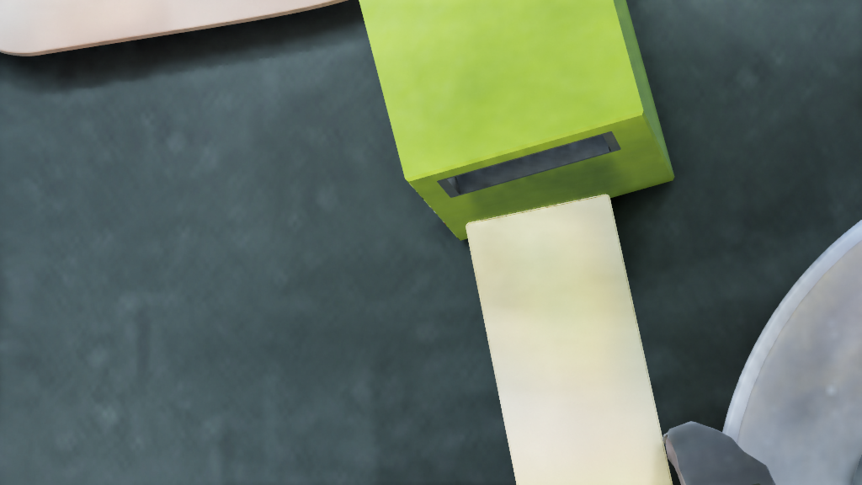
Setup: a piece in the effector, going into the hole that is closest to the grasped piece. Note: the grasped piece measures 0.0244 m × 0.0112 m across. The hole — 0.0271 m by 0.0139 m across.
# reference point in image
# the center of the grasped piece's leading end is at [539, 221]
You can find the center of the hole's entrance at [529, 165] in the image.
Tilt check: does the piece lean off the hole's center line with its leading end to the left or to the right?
Right

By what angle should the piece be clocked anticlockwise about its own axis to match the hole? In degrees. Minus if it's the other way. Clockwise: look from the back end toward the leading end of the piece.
6

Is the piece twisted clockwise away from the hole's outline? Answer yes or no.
Yes

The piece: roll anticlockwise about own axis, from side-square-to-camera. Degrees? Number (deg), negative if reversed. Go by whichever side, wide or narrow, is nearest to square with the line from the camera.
0

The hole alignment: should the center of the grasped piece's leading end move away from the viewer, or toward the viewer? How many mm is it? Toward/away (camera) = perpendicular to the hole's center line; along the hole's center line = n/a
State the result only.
3.4 mm away

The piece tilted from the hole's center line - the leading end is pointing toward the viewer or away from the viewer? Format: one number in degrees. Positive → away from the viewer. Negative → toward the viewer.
13

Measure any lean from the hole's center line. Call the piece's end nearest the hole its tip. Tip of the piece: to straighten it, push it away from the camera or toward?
Toward

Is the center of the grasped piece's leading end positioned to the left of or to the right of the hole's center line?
Left

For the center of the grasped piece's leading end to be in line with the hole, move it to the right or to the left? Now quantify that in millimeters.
0.9 mm right
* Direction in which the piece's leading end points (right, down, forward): [-0.17, -0.89, 0.42]
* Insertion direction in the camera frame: [-0.25, -0.95, 0.21]

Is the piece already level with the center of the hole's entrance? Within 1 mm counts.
No
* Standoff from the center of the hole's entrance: 10.6 mm
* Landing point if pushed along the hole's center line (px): [523, 162]
